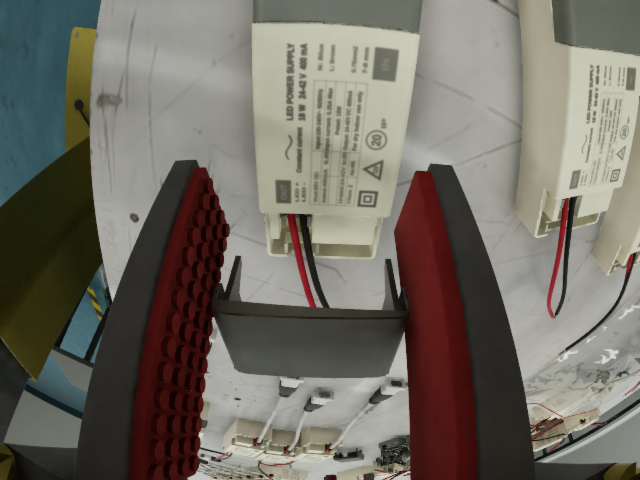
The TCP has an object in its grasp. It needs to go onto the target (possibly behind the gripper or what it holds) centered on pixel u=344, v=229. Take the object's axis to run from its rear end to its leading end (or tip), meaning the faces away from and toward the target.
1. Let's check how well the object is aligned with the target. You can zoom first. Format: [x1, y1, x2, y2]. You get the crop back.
[220, 170, 440, 390]
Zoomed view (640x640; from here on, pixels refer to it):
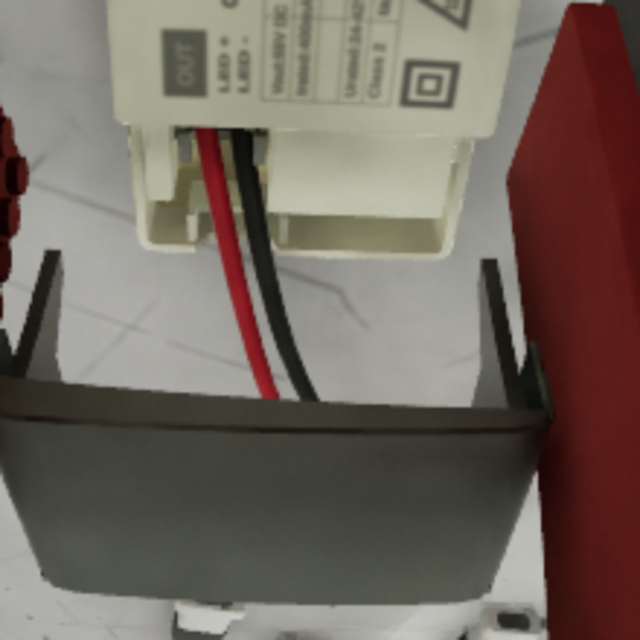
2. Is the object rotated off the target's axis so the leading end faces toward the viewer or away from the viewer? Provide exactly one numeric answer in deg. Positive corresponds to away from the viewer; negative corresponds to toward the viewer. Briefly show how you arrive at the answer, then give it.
If it were straight, the object would be seen about 48° from end-on
It's seen about 47° from end-on
Its rear end leans 48 - 47 = 1° toward the viewer, so its leading end points away from the viewer
Final answer: 1
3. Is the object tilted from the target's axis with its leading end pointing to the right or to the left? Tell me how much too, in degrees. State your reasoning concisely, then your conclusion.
Leading end at (270, 350)
10 mm back along its center line: (265, 444)
If it were straight, that would be at (268, 445)
The difference has a component of 2.2 px to the left
At about 12.85 px/mm, that's 2.2 / 12.85 = 0.2 mm
Its rear end leans asin(0.2 / 10) = 1° that way, so its leading end points to the right
Final answer: 1 degree right
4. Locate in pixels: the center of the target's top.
(361, 172)
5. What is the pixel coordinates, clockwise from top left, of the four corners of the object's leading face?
(45, 248), (497, 258), (458, 430), (85, 421)
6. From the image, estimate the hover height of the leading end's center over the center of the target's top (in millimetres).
26.3
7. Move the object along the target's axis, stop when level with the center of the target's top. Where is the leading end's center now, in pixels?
(274, 167)
